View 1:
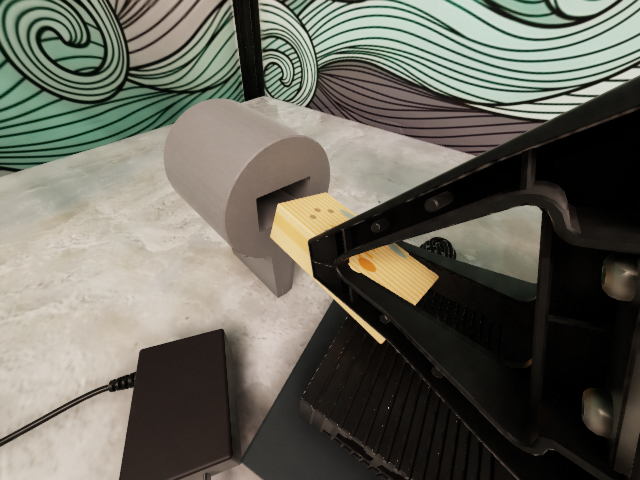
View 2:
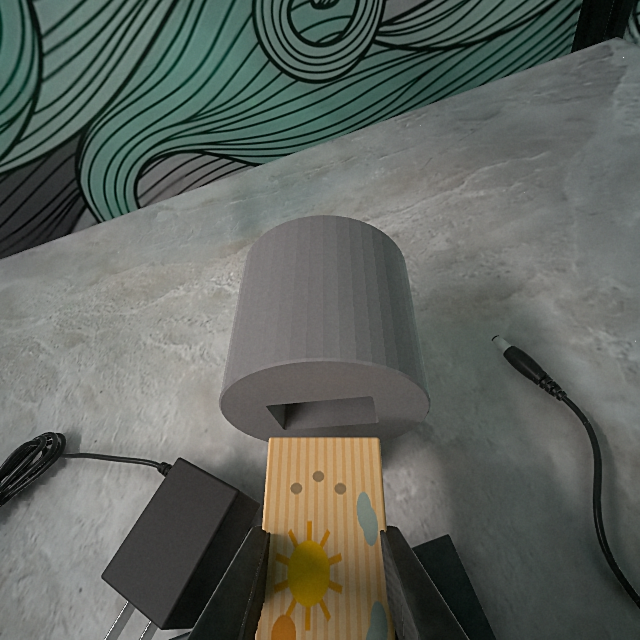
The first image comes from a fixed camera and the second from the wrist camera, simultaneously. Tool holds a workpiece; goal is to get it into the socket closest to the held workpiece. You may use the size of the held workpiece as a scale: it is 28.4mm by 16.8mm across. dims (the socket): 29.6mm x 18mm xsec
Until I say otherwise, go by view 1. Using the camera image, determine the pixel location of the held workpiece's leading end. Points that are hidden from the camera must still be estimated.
(298, 213)

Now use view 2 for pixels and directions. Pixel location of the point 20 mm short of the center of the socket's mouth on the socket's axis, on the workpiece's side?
(324, 488)

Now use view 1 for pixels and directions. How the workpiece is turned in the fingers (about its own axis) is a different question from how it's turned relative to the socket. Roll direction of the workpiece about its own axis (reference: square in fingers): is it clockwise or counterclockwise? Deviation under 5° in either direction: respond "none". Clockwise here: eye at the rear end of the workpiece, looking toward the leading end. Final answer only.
none

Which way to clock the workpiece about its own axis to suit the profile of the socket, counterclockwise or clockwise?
Counterclockwise

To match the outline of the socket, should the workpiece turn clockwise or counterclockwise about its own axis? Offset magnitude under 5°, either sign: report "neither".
Counterclockwise

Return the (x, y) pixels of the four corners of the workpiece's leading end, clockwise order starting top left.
(276, 202), (326, 191), (315, 221), (269, 237)

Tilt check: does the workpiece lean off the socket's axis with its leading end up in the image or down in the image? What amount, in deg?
Up, 4°

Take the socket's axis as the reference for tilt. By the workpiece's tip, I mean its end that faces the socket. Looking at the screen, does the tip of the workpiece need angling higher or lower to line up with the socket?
Lower

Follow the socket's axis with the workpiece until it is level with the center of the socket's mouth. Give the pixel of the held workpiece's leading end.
(285, 203)

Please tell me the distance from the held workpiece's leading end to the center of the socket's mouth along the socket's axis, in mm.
9 mm

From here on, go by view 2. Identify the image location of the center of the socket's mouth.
(324, 414)

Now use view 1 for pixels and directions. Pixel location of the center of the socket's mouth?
(285, 203)

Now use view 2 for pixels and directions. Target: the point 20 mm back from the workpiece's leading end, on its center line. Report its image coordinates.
(324, 528)

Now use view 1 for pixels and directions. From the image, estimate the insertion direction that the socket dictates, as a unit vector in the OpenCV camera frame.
[-0.71, -0.53, 0.46]

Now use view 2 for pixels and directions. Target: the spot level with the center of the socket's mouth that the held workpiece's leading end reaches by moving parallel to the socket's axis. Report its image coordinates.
(324, 414)

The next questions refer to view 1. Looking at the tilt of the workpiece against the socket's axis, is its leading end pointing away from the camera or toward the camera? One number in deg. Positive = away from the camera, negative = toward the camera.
-3

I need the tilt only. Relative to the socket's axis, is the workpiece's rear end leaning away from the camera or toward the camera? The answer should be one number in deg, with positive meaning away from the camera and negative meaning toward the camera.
3

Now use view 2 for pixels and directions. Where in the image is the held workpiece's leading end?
(324, 445)

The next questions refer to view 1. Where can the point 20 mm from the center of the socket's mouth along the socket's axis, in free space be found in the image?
(316, 226)

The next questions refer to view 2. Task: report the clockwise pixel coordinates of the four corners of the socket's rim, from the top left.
(265, 405), (372, 395), (379, 422), (283, 430)

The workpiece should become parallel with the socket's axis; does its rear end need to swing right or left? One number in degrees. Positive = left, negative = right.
0
